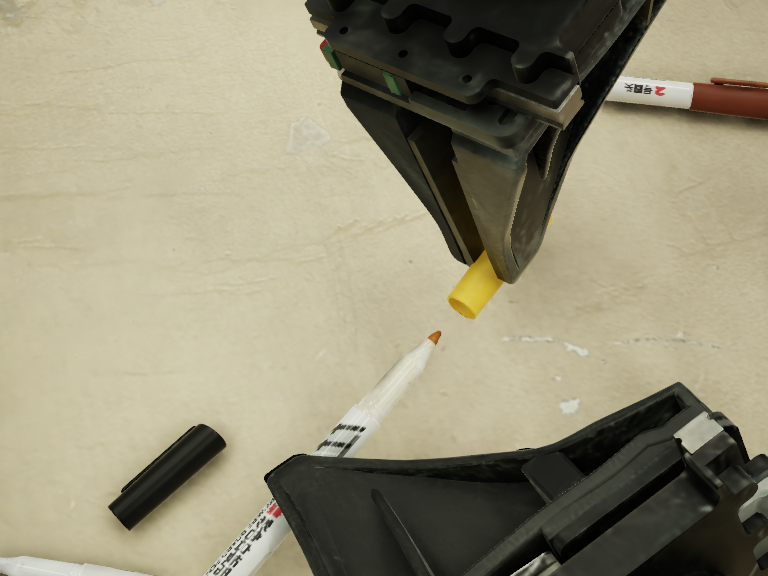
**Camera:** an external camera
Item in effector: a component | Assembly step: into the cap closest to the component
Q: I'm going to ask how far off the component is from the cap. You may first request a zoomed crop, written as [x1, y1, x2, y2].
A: [340, 240, 520, 420]
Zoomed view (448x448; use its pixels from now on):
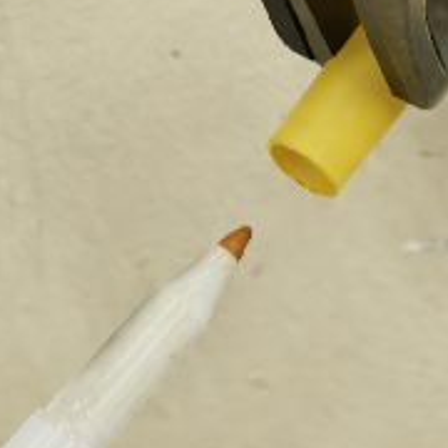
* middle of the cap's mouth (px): (301, 169)
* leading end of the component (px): (249, 227)
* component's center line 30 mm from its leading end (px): (89, 412)
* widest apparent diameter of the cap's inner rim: 76 px
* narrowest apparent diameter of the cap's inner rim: 23 px
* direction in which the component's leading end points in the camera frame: [0.65, -0.72, 0.25]
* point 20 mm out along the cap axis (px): (205, 294)
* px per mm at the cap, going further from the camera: 2.5
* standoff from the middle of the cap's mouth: 10.3 mm
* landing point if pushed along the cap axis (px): (299, 162)
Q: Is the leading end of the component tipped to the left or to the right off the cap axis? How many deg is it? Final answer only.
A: right, 3 degrees
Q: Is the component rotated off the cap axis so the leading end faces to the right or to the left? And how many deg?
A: right, 3 degrees
